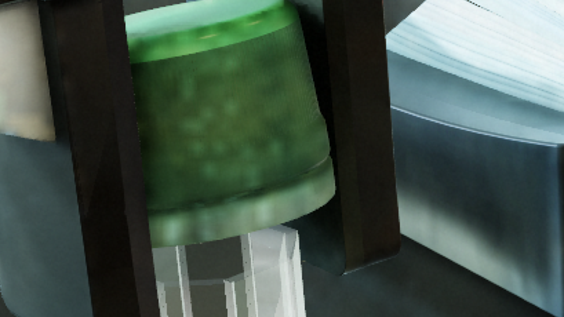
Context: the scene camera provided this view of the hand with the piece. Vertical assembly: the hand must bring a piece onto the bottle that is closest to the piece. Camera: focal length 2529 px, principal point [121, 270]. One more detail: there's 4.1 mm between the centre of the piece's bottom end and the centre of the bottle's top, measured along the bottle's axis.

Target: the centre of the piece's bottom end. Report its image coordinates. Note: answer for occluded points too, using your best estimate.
[213, 214]
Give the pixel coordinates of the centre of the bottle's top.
[202, 249]
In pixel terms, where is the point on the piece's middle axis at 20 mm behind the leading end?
[176, 24]
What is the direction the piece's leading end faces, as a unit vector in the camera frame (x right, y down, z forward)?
[0.19, 0.96, 0.22]
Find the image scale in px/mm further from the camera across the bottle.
3.5
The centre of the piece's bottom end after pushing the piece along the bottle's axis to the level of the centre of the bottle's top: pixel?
[217, 251]
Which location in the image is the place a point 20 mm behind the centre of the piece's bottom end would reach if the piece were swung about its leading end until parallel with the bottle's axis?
[193, 27]
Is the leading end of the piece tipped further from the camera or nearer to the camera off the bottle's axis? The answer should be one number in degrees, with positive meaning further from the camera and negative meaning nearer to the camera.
-9
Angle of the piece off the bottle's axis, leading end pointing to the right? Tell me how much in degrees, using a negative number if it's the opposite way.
5
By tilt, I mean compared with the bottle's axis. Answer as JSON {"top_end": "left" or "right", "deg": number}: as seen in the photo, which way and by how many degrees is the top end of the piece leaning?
{"top_end": "left", "deg": 5}
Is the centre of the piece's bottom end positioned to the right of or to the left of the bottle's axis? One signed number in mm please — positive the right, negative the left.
2
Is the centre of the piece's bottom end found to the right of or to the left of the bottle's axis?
Right
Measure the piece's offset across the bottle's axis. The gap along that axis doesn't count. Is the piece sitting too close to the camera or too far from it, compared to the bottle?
Too close
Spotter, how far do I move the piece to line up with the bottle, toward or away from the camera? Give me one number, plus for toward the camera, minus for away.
-1 mm
